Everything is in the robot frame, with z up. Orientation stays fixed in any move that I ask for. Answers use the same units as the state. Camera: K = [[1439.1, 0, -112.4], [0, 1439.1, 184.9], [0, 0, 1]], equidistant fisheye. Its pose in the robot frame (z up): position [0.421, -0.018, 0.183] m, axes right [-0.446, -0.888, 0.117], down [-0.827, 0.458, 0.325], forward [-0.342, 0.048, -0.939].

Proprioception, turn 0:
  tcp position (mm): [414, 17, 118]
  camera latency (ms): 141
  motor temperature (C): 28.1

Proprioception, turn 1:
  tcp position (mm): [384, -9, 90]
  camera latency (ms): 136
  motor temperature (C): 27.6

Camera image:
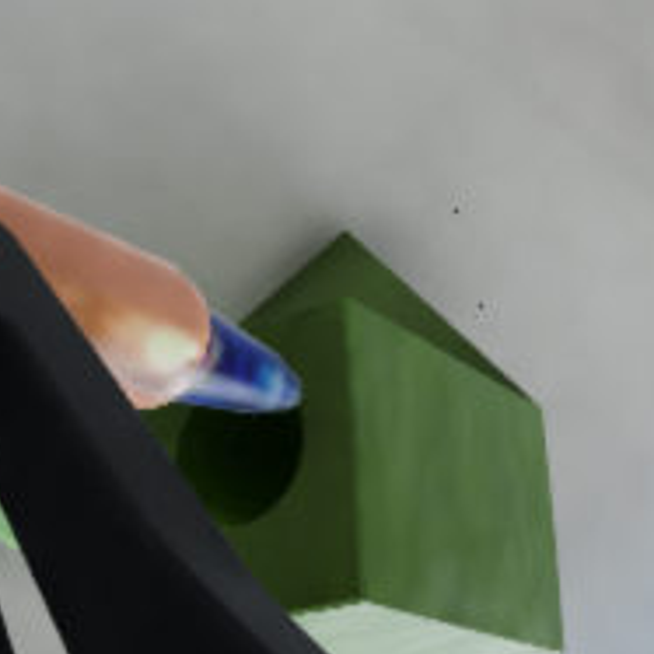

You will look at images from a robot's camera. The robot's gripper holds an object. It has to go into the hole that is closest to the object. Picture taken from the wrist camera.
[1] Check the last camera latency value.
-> 136 ms
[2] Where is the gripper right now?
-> [384, -9, 90]
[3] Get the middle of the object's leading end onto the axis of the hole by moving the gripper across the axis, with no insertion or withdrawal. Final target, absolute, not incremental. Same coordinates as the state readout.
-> [381, -2, 87]
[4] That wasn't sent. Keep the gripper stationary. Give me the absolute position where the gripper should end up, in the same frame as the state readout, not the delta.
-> [384, -9, 90]
